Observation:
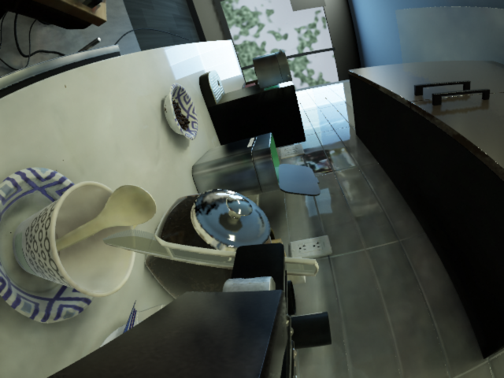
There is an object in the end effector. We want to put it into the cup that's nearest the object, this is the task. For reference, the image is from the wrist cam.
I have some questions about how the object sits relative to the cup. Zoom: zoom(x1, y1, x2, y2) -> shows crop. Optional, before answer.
zoom(0, 170, 200, 370)
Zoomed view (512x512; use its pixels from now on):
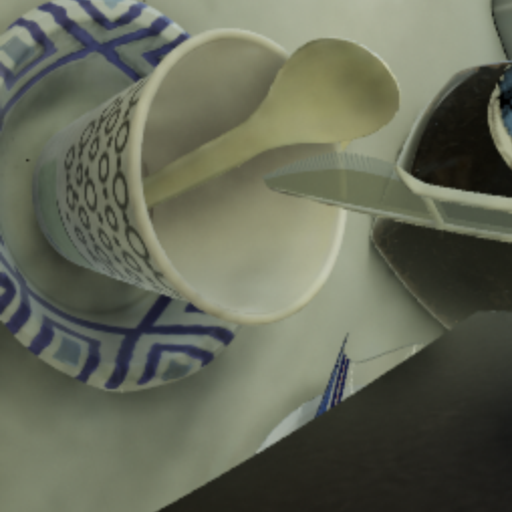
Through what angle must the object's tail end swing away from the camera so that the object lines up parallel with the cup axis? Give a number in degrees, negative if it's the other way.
8
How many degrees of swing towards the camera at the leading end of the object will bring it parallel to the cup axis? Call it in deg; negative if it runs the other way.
8
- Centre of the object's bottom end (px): (263, 181)
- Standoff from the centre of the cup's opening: 3 mm
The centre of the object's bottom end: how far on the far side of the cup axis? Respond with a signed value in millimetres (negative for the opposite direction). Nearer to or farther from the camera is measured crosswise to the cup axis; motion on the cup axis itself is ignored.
0
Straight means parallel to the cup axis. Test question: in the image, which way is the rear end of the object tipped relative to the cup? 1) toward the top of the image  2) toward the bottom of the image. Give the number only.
2
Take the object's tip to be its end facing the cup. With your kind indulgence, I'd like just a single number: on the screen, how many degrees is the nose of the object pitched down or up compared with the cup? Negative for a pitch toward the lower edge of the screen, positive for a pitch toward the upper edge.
+12°
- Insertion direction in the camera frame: [-0.96, 0.20, 0.19]
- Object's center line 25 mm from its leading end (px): (315, 193)
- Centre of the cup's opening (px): (255, 175)
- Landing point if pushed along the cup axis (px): (257, 182)
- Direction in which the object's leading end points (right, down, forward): [-0.94, 0.00, 0.35]
